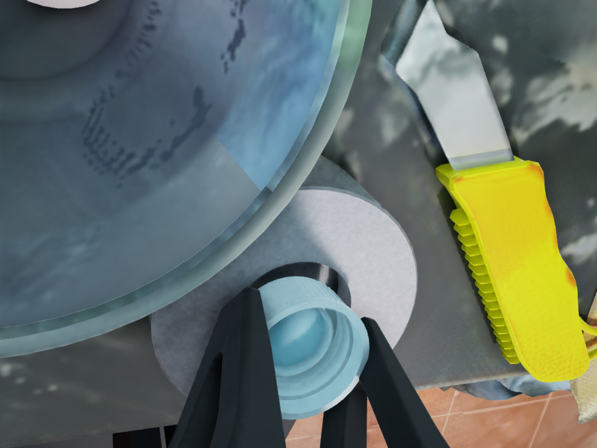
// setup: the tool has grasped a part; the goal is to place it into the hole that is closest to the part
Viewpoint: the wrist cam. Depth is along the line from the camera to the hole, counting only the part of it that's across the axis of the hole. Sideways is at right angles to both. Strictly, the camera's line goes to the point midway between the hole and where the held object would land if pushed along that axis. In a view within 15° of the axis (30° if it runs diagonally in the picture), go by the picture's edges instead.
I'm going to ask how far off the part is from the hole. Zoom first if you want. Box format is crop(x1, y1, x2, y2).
crop(200, 190, 420, 410)
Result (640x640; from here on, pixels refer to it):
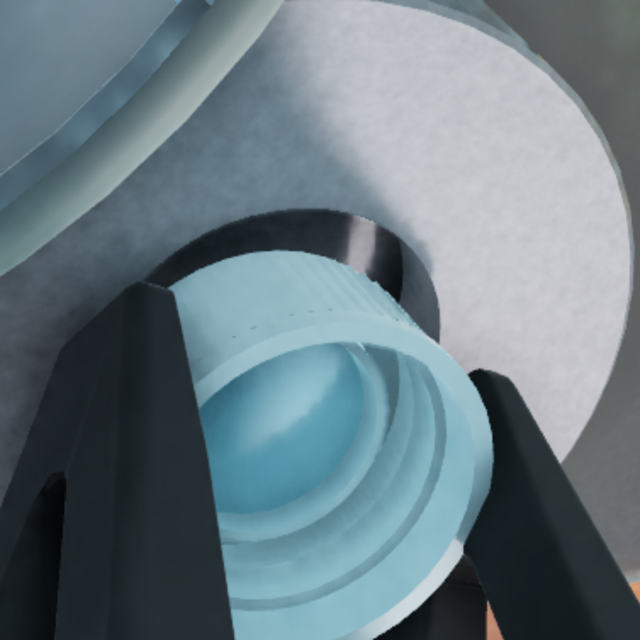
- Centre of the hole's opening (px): (273, 363)
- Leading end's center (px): (251, 401)
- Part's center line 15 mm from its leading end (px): (310, 493)
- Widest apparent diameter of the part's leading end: 341 px
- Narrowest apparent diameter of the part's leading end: 279 px
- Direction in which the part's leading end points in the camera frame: [-0.34, -0.32, 0.88]
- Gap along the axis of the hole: 3.2 mm
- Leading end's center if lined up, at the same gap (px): (284, 384)
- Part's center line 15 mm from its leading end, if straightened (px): (303, 513)
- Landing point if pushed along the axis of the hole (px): (241, 380)
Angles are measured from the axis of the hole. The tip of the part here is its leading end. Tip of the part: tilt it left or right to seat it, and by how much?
Right by 5°
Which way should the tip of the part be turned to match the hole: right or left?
Right
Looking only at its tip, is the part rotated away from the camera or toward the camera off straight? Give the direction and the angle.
Away from the camera, 6°
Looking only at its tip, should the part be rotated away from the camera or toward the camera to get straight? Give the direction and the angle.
Toward the camera, 6°
